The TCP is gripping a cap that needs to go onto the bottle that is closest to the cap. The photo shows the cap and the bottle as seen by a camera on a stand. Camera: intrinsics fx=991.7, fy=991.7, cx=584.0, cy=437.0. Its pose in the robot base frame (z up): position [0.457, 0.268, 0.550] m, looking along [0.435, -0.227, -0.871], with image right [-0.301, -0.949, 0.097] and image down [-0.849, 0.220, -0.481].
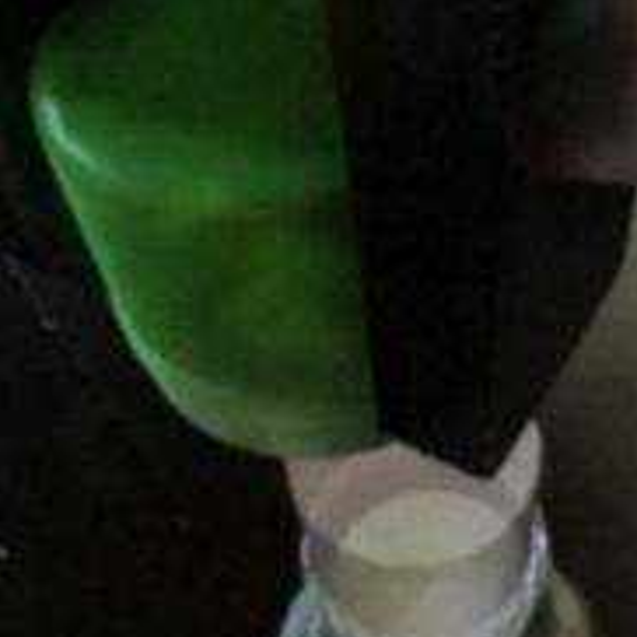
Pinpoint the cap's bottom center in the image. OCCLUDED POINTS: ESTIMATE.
(326, 314)

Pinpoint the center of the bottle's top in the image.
(416, 449)

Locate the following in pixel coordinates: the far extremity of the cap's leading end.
(308, 192)

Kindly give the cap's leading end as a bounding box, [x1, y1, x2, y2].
[145, 191, 497, 460]

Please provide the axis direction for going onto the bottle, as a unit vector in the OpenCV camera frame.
[-0.10, 0.48, 0.87]

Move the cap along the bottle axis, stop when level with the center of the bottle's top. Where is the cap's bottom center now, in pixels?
(345, 402)

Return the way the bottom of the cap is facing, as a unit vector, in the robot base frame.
[-0.06, 0.01, -1.00]

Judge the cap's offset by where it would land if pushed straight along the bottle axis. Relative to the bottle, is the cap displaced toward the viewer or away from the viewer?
Away from the viewer

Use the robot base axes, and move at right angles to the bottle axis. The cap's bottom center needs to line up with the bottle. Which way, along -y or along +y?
-y

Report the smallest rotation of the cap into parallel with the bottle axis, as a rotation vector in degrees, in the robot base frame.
[-1, -3, 0]

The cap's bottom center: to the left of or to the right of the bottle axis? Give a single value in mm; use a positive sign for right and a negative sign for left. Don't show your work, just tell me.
-5

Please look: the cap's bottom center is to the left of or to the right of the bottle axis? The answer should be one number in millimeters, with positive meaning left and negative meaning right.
5

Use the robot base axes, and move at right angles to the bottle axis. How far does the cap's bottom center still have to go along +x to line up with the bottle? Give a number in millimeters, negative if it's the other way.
-6

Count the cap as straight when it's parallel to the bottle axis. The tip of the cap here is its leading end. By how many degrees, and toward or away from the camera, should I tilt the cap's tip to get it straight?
3 degrees, away from the camera.

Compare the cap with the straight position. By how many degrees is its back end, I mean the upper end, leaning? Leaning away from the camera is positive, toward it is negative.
+3°

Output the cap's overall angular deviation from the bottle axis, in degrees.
3°
